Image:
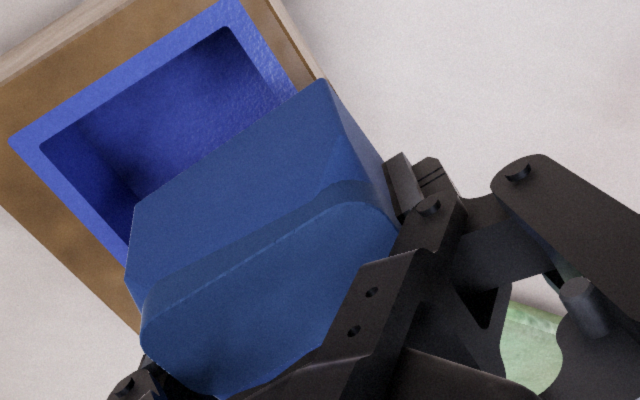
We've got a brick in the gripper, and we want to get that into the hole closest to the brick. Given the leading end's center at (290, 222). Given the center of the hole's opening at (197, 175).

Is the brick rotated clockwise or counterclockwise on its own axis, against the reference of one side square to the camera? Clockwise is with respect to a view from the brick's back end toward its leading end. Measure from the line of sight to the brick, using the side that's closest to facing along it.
Counterclockwise

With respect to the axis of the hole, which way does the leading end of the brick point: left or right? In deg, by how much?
0°

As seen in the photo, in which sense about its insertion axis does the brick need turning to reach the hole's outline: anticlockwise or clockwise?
clockwise

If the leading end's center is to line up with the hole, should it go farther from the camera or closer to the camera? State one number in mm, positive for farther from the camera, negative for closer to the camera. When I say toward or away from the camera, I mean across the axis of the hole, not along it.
-8.4
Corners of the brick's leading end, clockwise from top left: (126, 205), (323, 74), (438, 237), (266, 337)
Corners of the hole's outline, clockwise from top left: (29, 146), (227, 24), (346, 201), (174, 296)
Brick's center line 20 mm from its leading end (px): (298, 266)
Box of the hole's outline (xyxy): [29, 24, 346, 296]
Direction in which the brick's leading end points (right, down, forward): [-0.14, -0.55, 0.82]
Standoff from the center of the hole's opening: 16.2 mm
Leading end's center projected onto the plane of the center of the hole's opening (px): (285, 193)
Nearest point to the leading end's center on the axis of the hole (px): (196, 205)
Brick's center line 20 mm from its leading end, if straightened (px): (298, 264)
